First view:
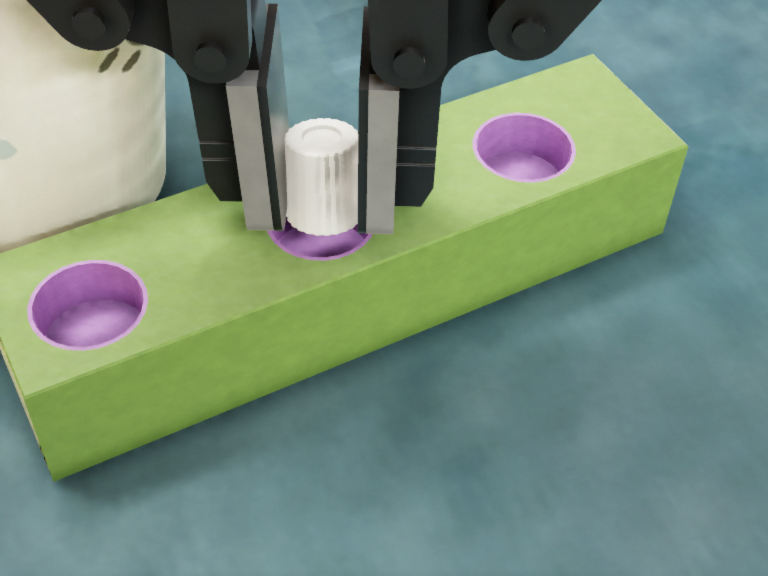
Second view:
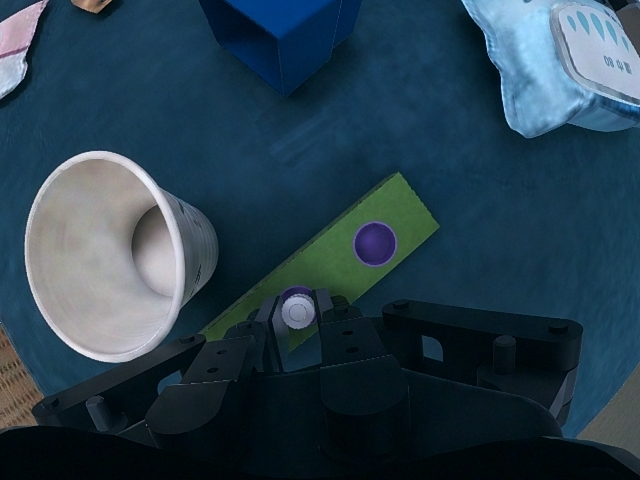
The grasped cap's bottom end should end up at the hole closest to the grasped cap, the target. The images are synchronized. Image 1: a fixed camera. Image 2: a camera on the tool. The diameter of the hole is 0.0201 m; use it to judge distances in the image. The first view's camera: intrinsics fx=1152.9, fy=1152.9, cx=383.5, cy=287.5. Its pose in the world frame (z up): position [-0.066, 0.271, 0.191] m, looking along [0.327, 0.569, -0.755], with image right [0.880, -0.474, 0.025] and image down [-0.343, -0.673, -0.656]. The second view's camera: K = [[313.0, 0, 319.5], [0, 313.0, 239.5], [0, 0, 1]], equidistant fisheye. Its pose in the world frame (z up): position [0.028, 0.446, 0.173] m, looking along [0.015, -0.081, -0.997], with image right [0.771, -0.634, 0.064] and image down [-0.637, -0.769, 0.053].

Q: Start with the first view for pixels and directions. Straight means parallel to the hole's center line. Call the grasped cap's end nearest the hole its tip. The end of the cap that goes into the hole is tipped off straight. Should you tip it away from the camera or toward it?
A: away

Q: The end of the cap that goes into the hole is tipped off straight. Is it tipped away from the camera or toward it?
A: toward

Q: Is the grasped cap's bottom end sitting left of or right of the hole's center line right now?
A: right
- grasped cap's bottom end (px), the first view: (324, 214)
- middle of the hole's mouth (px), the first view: (320, 219)
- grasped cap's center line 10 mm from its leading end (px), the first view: (323, 171)
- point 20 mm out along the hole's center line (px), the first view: (319, 143)
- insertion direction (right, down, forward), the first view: [-0.03, 0.66, 0.75]
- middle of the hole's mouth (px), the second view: (298, 307)
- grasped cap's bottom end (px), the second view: (300, 309)
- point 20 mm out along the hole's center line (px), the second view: (298, 320)
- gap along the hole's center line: 1.8 mm
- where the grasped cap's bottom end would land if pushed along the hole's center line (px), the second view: (300, 308)
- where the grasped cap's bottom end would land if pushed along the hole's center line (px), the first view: (324, 221)

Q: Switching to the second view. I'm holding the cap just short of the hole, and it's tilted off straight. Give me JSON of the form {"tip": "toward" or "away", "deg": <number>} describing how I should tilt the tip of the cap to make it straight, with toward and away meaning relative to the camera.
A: {"tip": "toward", "deg": 11}

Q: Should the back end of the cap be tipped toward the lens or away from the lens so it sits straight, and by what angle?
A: Away from the lens, 11°

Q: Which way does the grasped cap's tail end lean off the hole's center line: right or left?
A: left

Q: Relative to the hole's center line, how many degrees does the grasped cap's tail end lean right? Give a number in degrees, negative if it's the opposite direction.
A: -4
